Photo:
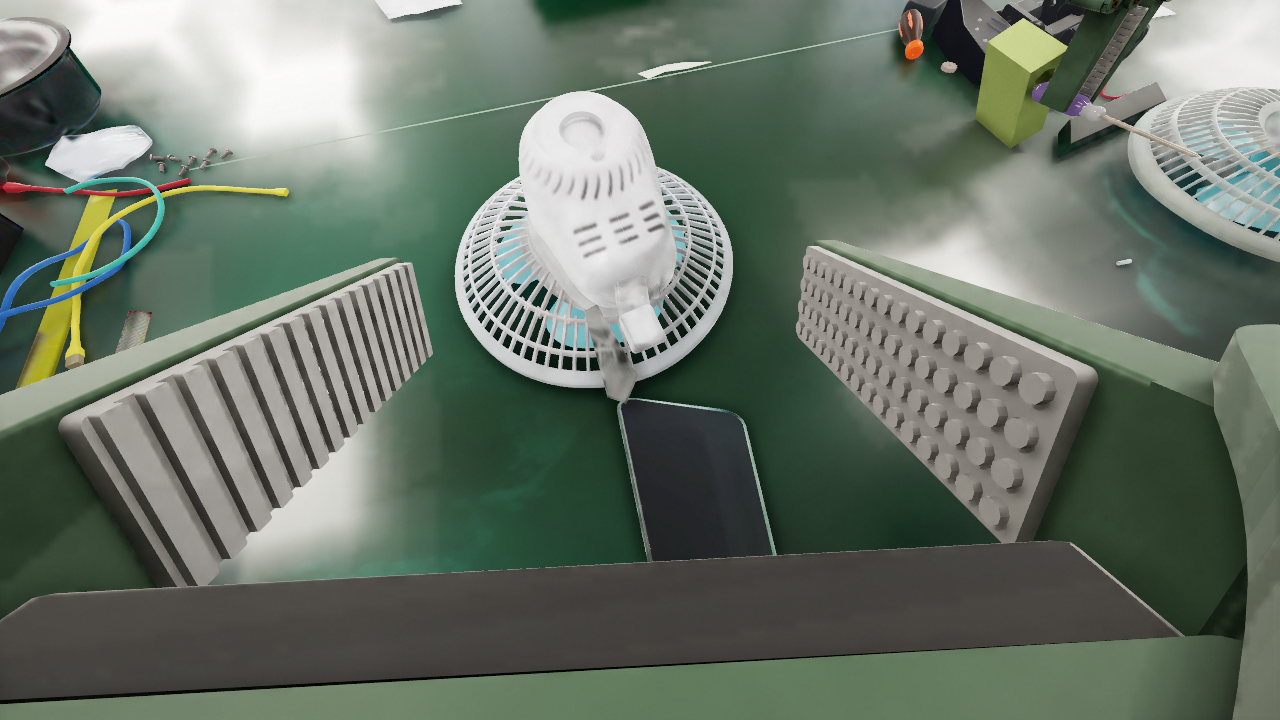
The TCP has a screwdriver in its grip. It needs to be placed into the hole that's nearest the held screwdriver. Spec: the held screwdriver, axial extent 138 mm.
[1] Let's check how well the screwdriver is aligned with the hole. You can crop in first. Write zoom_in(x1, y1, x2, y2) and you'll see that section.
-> zoom_in(990, 10, 1100, 120)
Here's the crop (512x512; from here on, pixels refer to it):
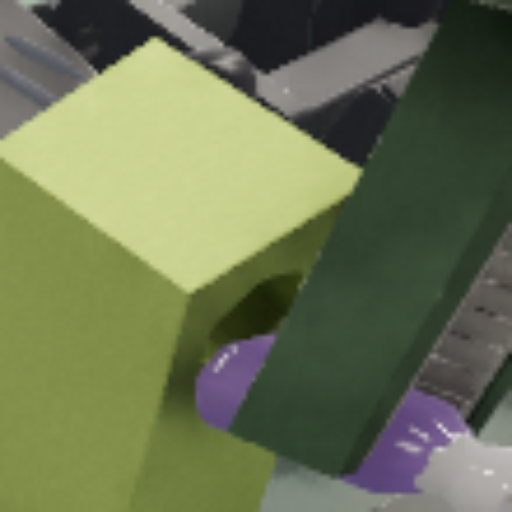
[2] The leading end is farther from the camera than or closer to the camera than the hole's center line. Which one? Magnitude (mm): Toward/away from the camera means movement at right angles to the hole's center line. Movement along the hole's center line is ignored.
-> 0.7 mm farther
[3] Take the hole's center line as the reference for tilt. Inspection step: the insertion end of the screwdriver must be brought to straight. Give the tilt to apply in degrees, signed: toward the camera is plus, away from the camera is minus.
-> 5°
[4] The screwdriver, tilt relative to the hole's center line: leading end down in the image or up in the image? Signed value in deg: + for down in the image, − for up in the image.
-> 9
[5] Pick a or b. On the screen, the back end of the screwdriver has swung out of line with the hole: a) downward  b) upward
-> b
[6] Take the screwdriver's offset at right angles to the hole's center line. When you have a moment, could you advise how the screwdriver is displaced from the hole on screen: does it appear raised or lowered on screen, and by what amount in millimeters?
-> Lowered, 8.0 mm
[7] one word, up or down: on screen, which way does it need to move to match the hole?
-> up
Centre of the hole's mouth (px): (251, 318)
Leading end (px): (220, 369)
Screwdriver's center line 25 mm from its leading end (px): (333, 416)
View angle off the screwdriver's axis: 57°
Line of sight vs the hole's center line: 61°
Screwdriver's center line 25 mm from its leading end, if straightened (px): (317, 441)
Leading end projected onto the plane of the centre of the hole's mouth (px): (210, 361)
